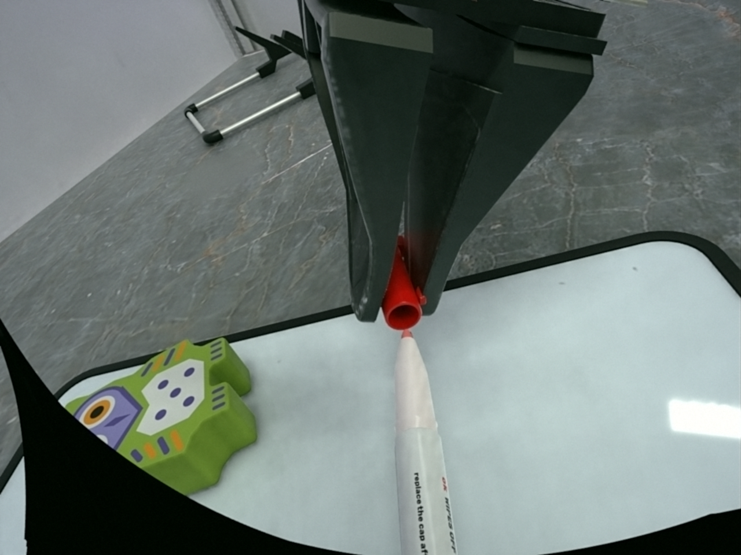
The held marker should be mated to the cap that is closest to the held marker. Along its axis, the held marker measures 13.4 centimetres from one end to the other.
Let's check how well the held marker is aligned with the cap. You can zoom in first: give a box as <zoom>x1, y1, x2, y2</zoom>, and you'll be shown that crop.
<zoom>320, 260, 490, 430</zoom>
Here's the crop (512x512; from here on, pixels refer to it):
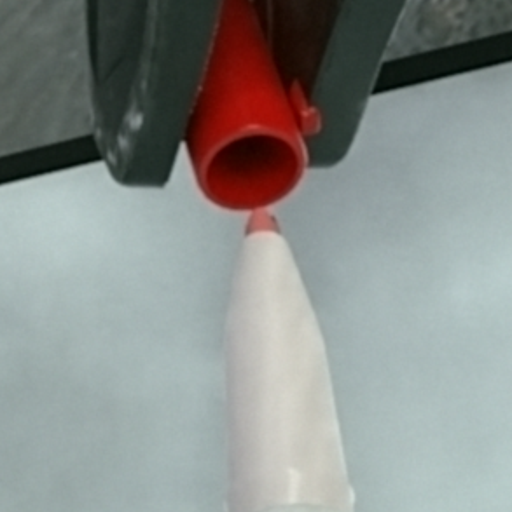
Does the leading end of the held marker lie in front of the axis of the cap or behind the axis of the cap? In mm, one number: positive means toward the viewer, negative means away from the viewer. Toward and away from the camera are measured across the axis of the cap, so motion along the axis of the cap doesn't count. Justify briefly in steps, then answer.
Leading end at (260, 211), cap at (252, 170)
Gap along the axis ≈ 7.4 mm
Pushed straight in, it lands at (242, 157)
Its miss has a component of 15.8 px toward the viewer
Scale that way ≈ 7.91 px/mm
Offset = 15.8 / 7.91 = 2.0 mm
So: 2.0
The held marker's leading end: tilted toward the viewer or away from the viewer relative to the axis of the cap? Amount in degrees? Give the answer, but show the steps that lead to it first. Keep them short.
If it were straight, the held marker would be seen about 45° from end-on
It's seen about 46° from end-on
Its back end leans 46 - 45 = 1° away from the viewer, so its leading end points toward the viewer
So: toward, 1 degree
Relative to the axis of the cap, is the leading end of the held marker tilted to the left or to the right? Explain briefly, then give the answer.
Leading end at (260, 211)
20 mm back along its center line: (279, 397)
If it were straight, that would be at (317, 385)
The difference has a component of 39.9 px to the left
At about 12.87 px/mm, that's 39.9 / 12.87 = 3.1 mm
Its back end leans asin(3.1 / 20) = 9° that way, so its leading end points to the right
So: right
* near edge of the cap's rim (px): (241, 137)
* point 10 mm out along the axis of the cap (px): (276, 245)
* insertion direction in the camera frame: [-0.17, -0.59, 0.79]
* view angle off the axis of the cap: 43 degrees
